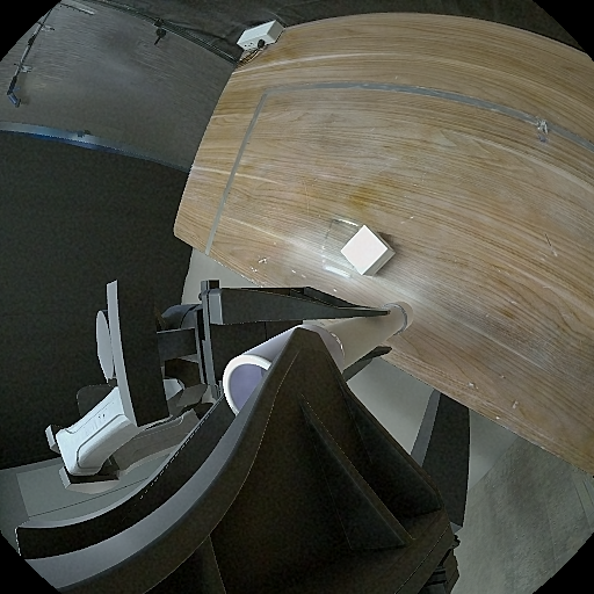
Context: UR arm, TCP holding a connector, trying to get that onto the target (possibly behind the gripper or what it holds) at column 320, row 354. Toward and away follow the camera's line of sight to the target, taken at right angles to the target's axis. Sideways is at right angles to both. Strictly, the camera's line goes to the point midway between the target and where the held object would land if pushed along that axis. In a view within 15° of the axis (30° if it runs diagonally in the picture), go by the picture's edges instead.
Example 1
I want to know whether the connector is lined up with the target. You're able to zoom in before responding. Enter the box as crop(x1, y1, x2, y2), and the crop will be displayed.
crop(260, 290, 380, 410)
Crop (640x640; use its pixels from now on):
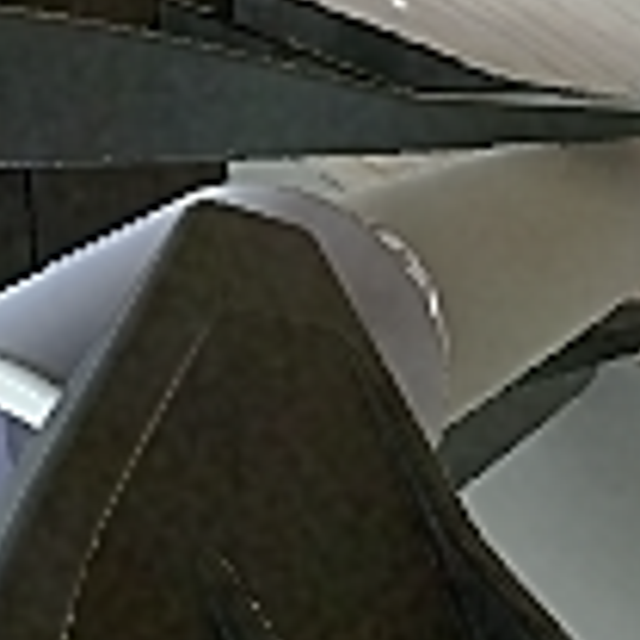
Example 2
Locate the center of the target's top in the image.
(319, 343)
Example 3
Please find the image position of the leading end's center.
(275, 359)
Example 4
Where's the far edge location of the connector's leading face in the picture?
(143, 418)
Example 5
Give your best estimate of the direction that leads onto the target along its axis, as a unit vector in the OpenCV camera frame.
[0.56, -0.04, 0.83]
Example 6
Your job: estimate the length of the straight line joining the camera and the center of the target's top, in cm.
13.4 cm
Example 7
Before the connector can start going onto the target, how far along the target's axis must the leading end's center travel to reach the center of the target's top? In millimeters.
8.3 mm
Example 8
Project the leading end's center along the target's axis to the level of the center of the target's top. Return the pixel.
(320, 339)
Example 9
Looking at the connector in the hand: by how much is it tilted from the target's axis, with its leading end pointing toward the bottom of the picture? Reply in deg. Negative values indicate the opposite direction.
-9
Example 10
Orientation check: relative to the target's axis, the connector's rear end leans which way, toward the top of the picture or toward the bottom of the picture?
Down
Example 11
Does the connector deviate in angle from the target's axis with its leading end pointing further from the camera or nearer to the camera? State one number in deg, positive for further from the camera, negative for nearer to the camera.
1
